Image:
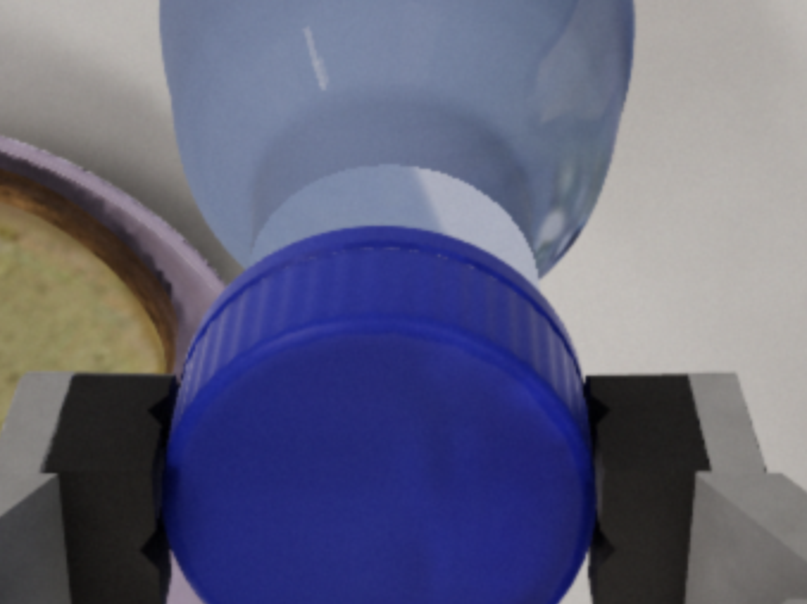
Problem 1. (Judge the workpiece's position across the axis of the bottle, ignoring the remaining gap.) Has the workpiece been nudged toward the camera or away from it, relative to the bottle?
Toward it
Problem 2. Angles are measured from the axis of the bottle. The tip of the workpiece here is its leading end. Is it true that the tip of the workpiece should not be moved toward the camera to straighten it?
No
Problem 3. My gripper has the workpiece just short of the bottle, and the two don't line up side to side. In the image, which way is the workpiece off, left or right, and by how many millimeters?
Left, 1 mm
